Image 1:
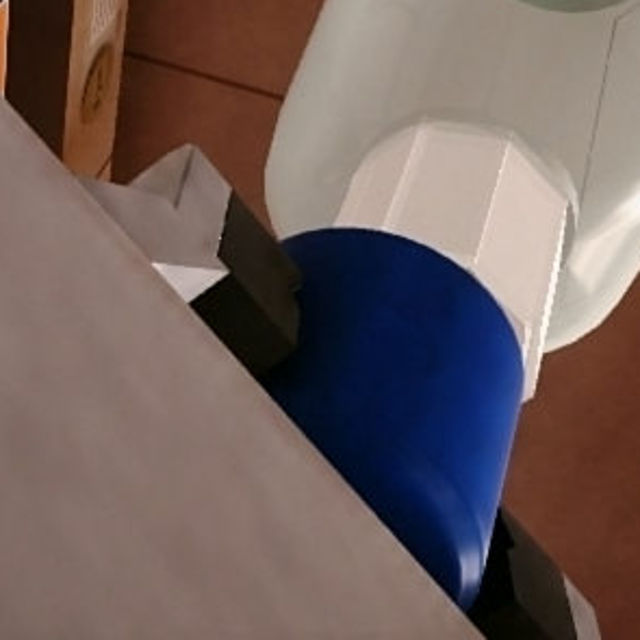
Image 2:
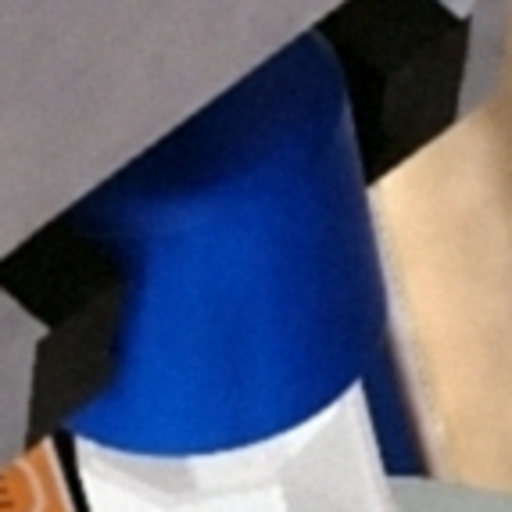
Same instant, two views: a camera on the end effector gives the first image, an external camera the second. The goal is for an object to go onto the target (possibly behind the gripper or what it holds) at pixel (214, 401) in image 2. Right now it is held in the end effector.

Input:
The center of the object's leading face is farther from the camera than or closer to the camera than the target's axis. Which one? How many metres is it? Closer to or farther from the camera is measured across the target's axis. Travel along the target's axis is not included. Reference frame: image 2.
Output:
farther, 0.0040 m
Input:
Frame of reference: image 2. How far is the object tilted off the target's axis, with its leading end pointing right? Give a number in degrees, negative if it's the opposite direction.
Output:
-2.4
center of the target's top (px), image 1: (420, 339)
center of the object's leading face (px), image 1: (371, 352)
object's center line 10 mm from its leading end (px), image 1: (344, 424)
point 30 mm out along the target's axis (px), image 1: (343, 591)
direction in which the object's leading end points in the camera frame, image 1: [0.26, -0.49, 0.83]
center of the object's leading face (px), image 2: (206, 335)
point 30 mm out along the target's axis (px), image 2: (132, 112)
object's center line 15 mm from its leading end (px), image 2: (173, 190)
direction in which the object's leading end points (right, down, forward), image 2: [0.15, 0.75, 0.64]
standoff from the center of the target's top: 0.0033 m
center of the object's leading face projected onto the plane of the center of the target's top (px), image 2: (215, 366)
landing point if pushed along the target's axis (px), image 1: (379, 330)
